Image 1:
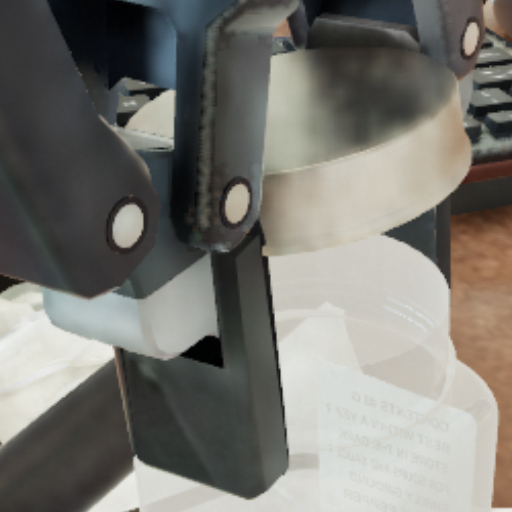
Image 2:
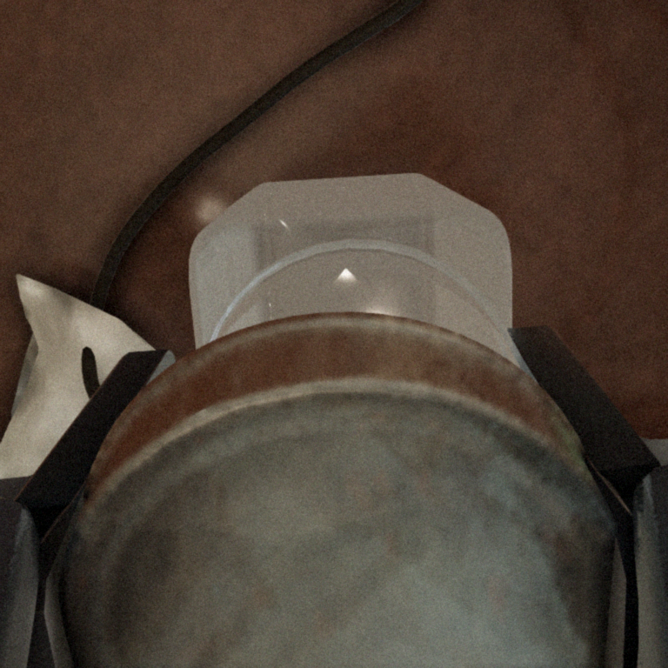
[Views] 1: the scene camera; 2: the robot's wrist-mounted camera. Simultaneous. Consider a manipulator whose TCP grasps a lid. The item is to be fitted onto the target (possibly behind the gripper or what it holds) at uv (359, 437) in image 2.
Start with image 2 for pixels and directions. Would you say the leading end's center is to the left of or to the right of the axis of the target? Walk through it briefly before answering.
Leading end at (340, 542), target at (359, 437)
Gap along the axis ≈ 14.8 mm
Pushed straight on, it lands at (342, 472)
Its miss has a component of 17.2 px to the left
Scale that way ≈ 9.41 px/mm
Offset = 17.2 / 9.41 = 1.8 mm
So: Left
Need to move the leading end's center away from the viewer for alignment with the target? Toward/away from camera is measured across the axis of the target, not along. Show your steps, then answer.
Image 2: leading end at (340, 542), target at (359, 437)
Image 1: leading end at (302, 180), target at (318, 291)
Let g be the gap along the axis, d the offset away from image 2's camera, and s the offset to the right in image 2
s ≈ -1.8 mm
In image 2 it looks 9.2 mm out along the axis: 0.37 g + 0.93 d + 0.03 s = 9.2
In image 1 it looks 14.6 mm out along the axis: 0.84 g + 0.32 d - 0.43 s = 14.6
Solving: g = 14.9 mm, d = 4.0 mm
So: No
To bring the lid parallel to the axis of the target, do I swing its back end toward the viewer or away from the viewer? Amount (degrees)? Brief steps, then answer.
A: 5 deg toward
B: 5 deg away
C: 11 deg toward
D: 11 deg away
If it were straight, the lid would be seen about 29° from end-on
It's seen about 40° from end-on
Its back end leans 40 - 29 = 11° away from the viewer, so its leading end points toward the viewer
So: C
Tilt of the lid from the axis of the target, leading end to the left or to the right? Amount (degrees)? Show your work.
Leading end at (340, 542)
10 mm back along its center line: (342, 628)
If it were straight, that would be at (338, 607)
The difference has a component of 4.4 px to the right
At about 12.98 px/mm, that's 4.4 / 12.98 = 0.3 mm
Its back end leans asin(0.3 / 10) = 2° that way, so its leading end points to the left
So: 2 deg left
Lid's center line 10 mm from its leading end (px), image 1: (288, 108)
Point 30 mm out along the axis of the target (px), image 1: (318, 84)
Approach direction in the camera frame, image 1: [-0.02, 0.79, 0.61]
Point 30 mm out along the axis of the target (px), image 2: (363, 600)
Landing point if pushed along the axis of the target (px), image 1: (303, 276)
